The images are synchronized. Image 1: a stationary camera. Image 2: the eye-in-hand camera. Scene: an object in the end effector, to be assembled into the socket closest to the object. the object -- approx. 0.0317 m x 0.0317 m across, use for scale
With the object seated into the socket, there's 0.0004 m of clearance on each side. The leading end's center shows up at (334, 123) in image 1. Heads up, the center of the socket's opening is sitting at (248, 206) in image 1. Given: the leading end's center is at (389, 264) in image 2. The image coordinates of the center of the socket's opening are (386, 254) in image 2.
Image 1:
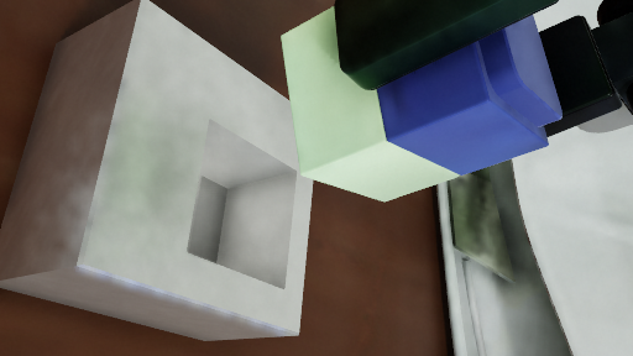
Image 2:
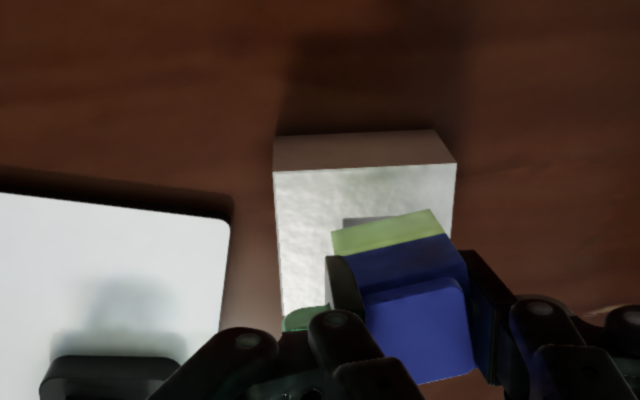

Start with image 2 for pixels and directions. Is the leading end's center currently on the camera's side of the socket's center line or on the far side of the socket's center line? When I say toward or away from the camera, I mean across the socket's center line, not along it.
camera's side

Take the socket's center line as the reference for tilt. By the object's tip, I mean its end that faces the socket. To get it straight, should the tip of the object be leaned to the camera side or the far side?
Lean it 7° to the camera side.

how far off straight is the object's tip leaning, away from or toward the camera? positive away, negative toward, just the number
+7°

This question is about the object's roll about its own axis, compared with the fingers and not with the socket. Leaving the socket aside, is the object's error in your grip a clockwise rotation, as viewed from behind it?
No

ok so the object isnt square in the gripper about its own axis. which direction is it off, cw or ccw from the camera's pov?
ccw

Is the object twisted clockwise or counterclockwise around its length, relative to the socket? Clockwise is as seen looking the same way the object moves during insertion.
counterclockwise

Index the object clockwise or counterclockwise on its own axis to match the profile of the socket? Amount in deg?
clockwise, 11°
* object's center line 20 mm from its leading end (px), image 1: (413, 88)
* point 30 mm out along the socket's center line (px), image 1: (350, 183)
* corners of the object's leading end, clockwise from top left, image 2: (330, 231), (429, 207), (445, 295), (351, 317)
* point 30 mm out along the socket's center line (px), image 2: (401, 303)
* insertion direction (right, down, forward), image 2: [-0.06, -0.45, 0.89]
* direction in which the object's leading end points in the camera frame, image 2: [-0.05, -0.33, 0.94]
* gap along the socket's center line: 27 mm
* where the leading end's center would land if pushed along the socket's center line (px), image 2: (377, 222)
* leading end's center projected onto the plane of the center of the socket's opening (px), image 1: (244, 149)

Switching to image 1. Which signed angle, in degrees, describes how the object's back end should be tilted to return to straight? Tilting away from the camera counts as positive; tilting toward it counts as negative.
-4°

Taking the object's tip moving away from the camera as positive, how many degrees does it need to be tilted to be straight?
4°
